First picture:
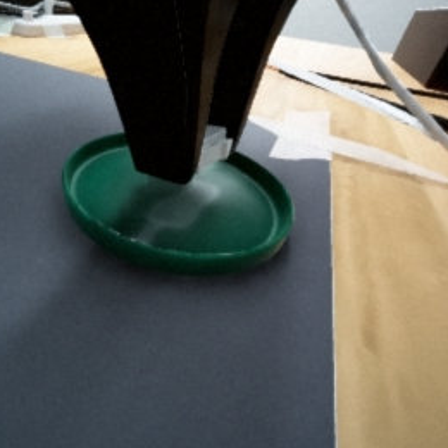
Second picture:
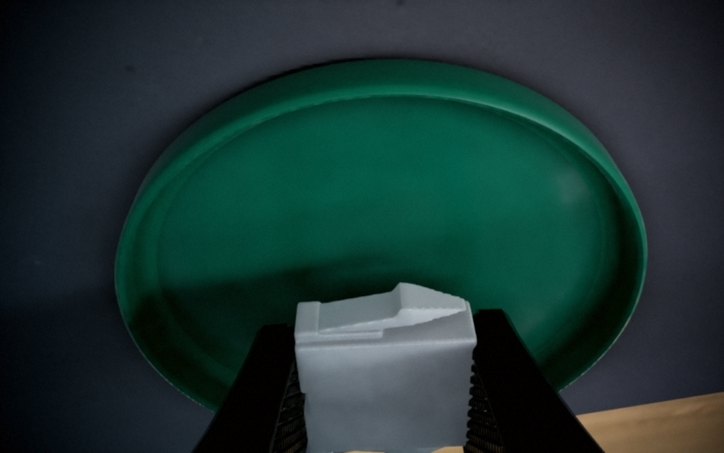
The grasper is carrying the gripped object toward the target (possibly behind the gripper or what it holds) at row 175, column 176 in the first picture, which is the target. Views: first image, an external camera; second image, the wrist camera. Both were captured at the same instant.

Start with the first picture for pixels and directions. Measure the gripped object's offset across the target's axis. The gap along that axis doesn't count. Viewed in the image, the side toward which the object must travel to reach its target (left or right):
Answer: Left
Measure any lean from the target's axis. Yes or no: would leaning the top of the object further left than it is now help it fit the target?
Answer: no
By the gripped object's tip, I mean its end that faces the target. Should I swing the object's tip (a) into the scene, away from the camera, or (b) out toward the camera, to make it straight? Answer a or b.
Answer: a
